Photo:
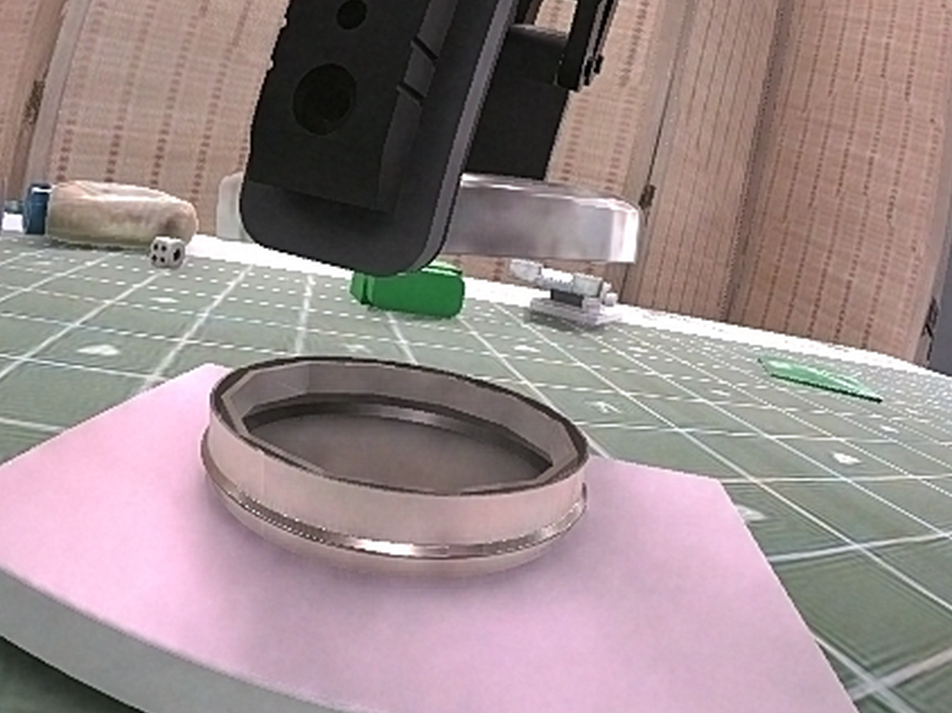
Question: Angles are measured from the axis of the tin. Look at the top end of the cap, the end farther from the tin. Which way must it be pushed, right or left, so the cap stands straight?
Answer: Right
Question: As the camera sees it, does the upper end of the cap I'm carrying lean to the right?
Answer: No
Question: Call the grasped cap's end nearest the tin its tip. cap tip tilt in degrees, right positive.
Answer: 7
